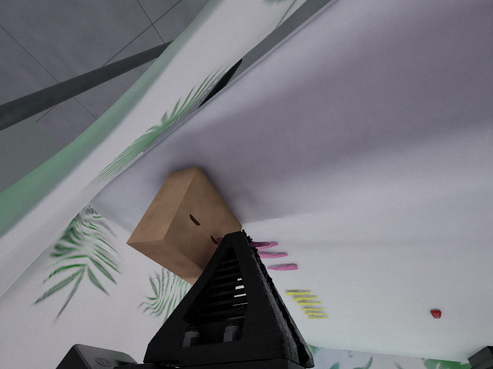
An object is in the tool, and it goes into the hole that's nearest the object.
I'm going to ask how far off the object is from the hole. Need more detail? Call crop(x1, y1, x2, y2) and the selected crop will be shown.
crop(170, 190, 270, 290)
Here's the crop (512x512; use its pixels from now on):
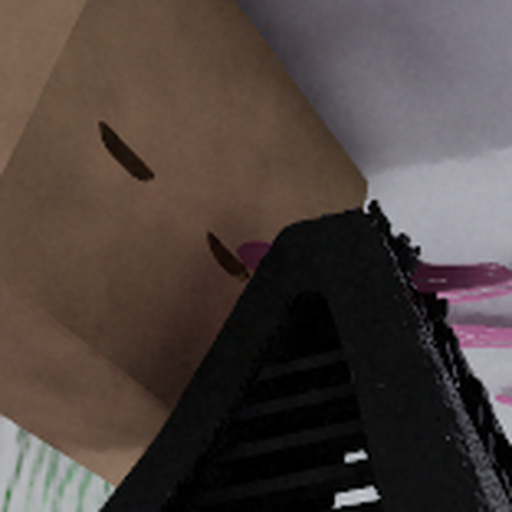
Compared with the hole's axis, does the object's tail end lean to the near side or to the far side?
Near side
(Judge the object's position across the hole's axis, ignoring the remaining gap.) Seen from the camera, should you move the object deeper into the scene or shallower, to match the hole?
Deeper
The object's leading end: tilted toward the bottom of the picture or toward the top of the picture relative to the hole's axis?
Up
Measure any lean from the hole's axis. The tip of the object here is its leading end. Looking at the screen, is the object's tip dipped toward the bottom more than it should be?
No
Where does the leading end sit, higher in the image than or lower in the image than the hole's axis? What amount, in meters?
Lower, 0.0003 m
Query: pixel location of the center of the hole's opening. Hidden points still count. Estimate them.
(227, 260)
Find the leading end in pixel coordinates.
(242, 261)
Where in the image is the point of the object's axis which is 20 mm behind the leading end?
(351, 270)
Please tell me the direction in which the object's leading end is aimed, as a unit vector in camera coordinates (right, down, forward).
[-0.88, 0.08, 0.47]
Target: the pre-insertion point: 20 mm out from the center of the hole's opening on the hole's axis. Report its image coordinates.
(338, 251)
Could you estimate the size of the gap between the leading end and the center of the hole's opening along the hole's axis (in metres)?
0.0039 m
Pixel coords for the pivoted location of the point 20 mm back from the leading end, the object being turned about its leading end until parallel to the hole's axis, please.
(356, 251)
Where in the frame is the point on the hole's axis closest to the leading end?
(248, 259)
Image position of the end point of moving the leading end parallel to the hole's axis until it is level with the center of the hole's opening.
(221, 263)
